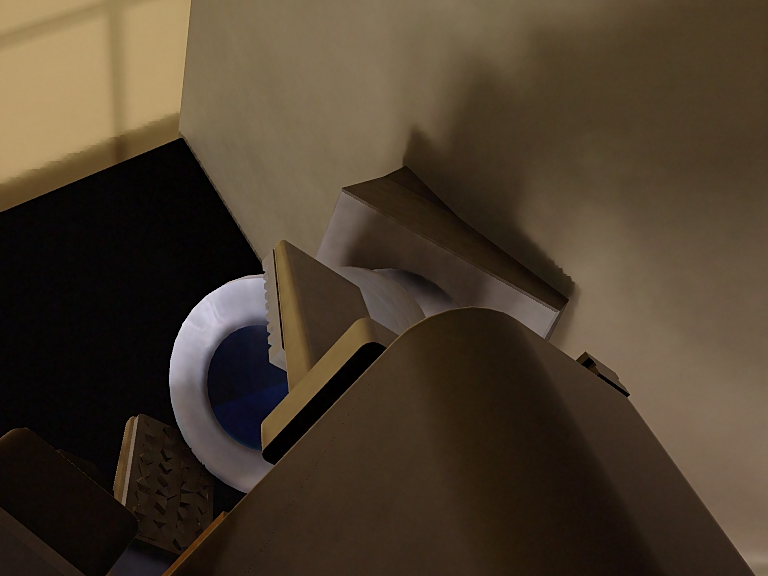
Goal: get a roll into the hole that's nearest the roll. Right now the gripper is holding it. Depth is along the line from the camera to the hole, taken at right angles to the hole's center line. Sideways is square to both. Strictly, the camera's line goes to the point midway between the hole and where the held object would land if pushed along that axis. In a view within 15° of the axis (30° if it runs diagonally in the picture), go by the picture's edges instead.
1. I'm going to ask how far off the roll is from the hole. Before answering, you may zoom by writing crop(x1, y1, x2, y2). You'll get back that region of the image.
crop(210, 160, 560, 510)
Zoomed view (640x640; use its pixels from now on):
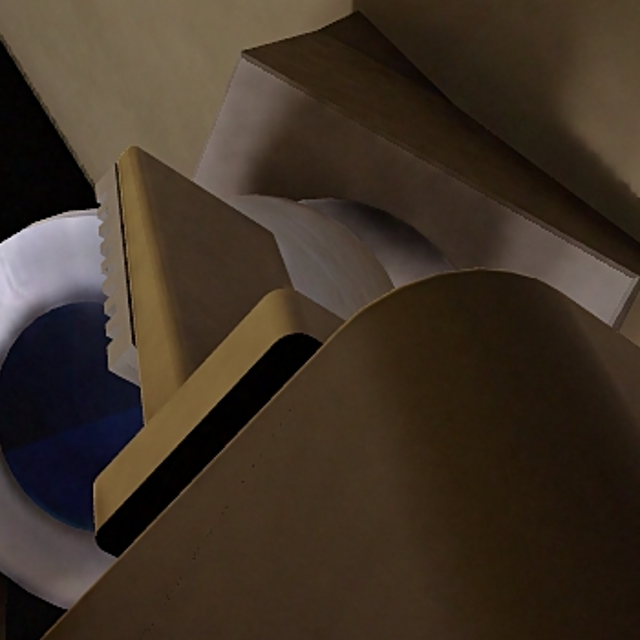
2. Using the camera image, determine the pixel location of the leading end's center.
x=256, y=360
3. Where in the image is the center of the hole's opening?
x=340, y=347
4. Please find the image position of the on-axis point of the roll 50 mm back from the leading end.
x=105, y=413
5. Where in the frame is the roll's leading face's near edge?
x=385, y=269
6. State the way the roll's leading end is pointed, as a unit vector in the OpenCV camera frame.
[0.37, -0.06, 0.93]
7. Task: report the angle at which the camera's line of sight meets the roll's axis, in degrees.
25.5°
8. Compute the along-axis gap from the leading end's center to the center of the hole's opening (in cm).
2.6 cm
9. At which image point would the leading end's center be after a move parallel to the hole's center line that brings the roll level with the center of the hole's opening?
x=321, y=315
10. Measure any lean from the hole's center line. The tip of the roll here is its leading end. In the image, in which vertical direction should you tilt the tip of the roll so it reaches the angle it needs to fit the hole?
Up
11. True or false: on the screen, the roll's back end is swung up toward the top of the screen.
True
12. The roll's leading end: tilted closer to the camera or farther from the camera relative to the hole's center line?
farther
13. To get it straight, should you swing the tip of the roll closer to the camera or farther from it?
closer
